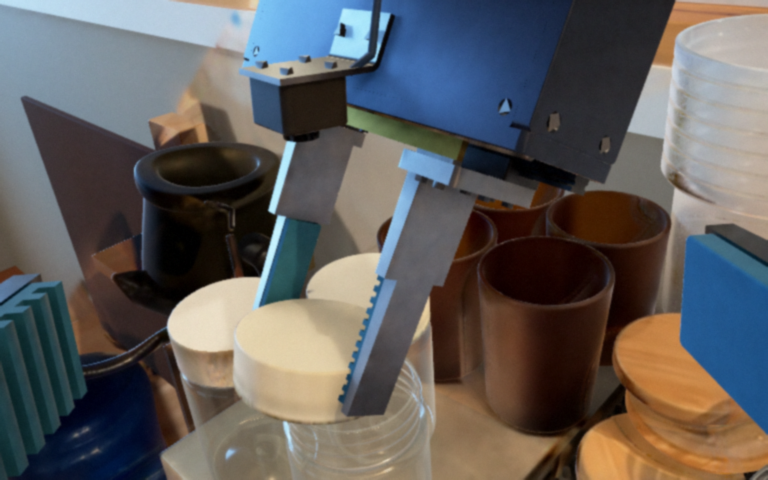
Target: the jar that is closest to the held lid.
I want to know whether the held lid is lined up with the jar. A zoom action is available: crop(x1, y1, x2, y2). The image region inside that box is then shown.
crop(110, 120, 470, 480)
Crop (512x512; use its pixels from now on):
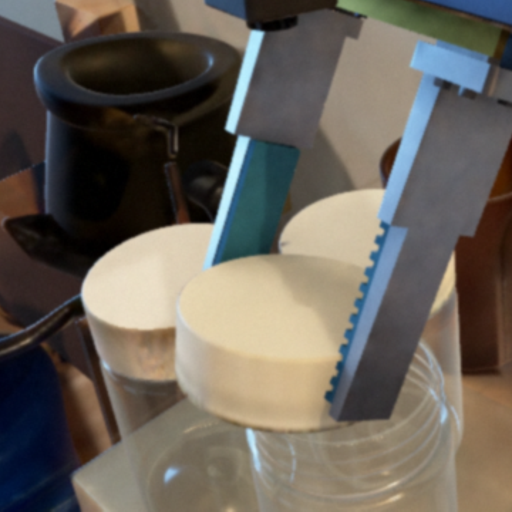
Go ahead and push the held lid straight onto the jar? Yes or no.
No. Swing the held lid's upper end 11° left and 10° closer to the camera, pivoting on its leading end. Move the held lid 14.2 mm right and 9.4 mm farther from the camera. Then guide it straight on.
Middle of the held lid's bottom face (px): (290, 368)
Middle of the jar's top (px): (342, 374)
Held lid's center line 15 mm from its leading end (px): (293, 318)
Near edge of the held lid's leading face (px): (300, 434)
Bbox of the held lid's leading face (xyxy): [175, 314, 402, 434]
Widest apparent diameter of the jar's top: 192 px
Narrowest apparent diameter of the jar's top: 131 px
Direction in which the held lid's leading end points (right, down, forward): [-0.09, 0.94, 0.32]
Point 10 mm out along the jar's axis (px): (339, 348)
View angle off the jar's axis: 48°
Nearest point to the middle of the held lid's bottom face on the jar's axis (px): (338, 337)
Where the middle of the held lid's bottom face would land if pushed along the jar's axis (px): (296, 405)
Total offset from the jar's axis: 17.0 mm
